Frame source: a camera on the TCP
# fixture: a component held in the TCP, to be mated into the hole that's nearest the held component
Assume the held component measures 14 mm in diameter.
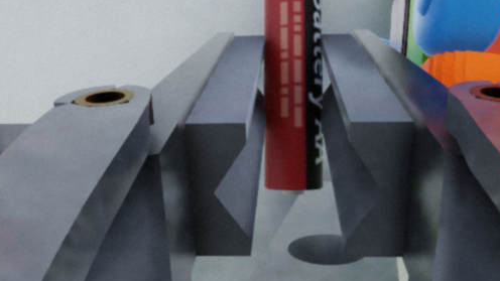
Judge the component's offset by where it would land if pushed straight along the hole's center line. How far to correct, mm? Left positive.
-7.7 mm
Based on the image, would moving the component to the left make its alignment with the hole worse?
Yes
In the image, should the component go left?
No
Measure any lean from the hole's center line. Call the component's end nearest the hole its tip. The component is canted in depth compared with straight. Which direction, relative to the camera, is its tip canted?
Toward the camera
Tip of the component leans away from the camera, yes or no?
No
